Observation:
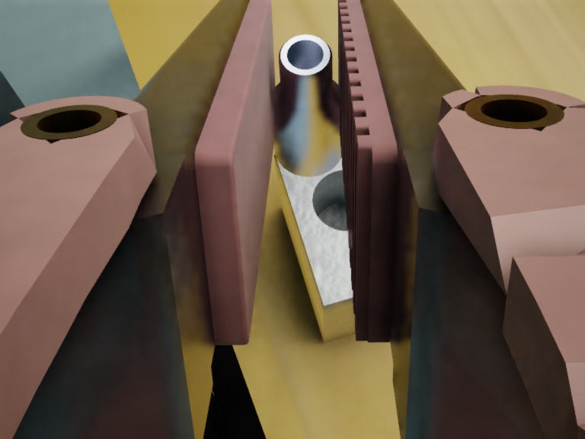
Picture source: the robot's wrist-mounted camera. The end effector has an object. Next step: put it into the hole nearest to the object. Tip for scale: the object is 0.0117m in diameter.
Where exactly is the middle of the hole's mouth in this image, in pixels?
(346,199)

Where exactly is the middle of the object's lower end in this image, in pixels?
(309,147)

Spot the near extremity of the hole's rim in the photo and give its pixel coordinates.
(347,231)

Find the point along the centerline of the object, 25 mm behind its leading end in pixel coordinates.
(305,54)

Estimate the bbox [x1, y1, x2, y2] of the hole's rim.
[312, 169, 380, 231]

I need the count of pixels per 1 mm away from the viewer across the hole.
4.5

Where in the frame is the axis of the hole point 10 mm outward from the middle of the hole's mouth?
(347,175)

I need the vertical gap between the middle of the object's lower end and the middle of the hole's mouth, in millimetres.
23 mm

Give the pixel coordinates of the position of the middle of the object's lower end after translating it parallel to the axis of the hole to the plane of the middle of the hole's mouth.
(312,208)

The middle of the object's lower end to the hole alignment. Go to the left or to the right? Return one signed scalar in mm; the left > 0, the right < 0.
-7

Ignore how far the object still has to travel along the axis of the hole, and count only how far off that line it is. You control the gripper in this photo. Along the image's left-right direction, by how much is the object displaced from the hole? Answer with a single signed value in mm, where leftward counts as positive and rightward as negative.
+7 mm

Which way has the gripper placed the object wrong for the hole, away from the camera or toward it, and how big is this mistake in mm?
Toward the camera, 2 mm.

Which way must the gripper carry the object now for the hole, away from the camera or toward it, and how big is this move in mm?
Away from the camera, 2 mm.

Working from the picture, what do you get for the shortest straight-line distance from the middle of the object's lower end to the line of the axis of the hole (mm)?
7 mm
